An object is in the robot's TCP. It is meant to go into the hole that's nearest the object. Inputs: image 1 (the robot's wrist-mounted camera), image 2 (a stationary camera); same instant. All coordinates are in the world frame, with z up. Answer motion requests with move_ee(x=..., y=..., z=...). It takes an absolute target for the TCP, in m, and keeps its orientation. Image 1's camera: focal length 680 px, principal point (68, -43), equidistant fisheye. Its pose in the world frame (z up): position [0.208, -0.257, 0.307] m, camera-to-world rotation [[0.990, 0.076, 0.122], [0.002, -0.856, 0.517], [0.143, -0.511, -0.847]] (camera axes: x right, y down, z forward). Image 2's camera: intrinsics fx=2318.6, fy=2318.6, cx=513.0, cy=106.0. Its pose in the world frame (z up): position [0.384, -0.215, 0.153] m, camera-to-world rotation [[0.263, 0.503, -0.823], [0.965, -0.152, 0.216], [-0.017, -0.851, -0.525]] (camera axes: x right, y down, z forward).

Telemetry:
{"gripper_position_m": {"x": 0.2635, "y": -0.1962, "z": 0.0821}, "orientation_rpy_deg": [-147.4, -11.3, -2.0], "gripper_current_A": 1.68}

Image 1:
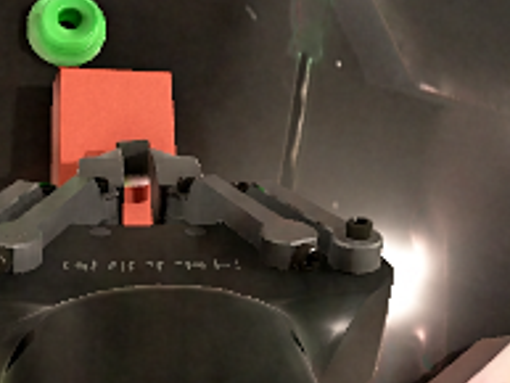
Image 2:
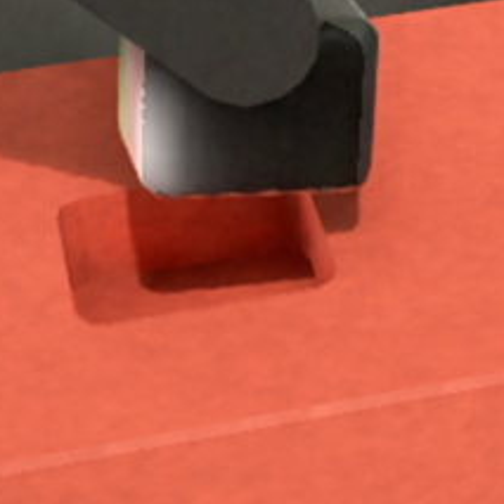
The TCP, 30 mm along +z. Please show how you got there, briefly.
Now at {"x": 0.2635, "y": -0.1962, "z": 0.0821}
Move by {"x": 0.0000, "y": 0.0000, "z": 0.0300}
x: 0.2635 + 0.0000 = 0.2635
y: -0.1962 + 0.0000 = -0.1962
z: 0.0821 + 0.0300 = 0.1121
Final answer: move_ee(x=0.2635, y=-0.1962, z=0.1121)
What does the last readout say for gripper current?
1.68 A
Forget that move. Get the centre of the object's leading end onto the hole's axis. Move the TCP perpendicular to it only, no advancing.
move_ee(x=0.2629, y=-0.1996, z=0.0821)
